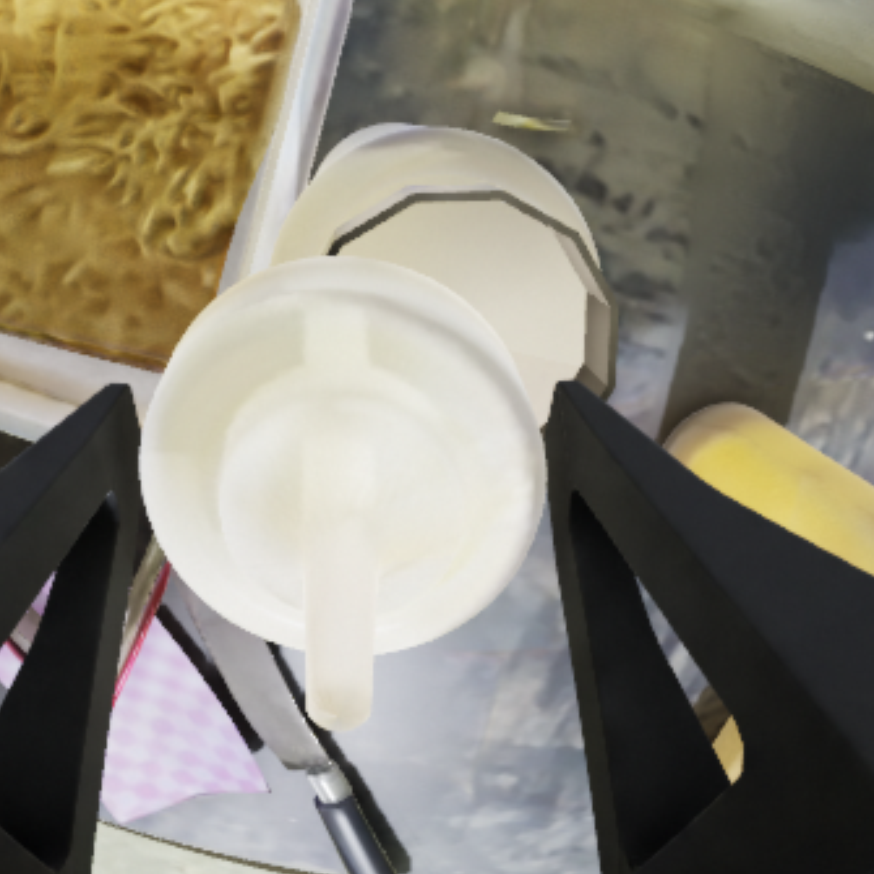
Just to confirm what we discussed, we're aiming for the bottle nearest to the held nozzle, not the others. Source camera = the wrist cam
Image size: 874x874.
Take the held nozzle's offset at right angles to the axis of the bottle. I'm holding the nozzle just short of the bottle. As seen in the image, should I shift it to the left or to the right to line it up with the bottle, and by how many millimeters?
To the right, 19 mm
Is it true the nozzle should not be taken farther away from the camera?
Yes
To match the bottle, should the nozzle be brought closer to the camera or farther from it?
Closer
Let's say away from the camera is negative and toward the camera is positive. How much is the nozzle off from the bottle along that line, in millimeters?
-8 mm
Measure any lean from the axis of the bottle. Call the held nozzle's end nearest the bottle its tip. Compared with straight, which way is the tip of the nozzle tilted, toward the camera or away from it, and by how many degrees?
Toward the camera, 5°
